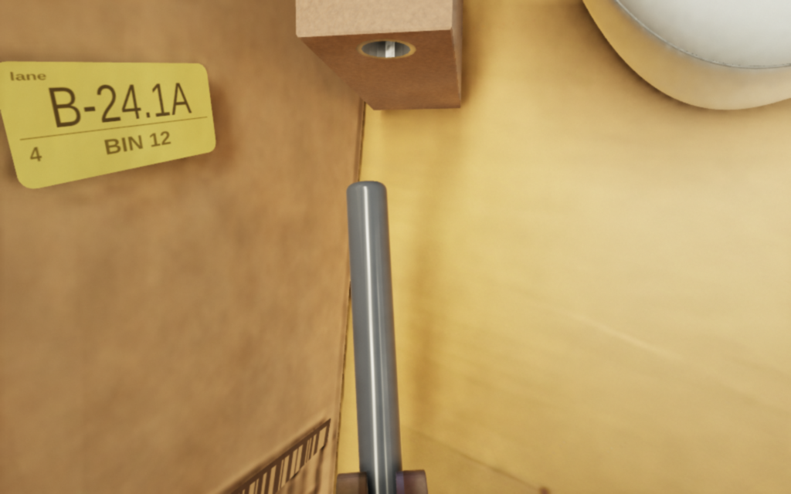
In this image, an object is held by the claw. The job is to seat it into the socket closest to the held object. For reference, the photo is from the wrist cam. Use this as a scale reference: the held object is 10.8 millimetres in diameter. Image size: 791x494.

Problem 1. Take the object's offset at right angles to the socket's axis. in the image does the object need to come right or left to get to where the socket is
right

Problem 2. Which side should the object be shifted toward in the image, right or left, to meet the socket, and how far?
Right, 5 mm

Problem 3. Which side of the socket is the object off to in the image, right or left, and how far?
Left, 5 mm

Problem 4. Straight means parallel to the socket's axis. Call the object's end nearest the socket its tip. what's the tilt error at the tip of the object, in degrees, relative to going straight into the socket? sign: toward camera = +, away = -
-11.3°

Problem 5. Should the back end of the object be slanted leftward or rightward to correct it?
It should be slanted leftward.

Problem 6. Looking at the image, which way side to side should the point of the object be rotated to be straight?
Right

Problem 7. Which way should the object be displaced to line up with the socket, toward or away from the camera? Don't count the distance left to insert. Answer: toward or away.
toward
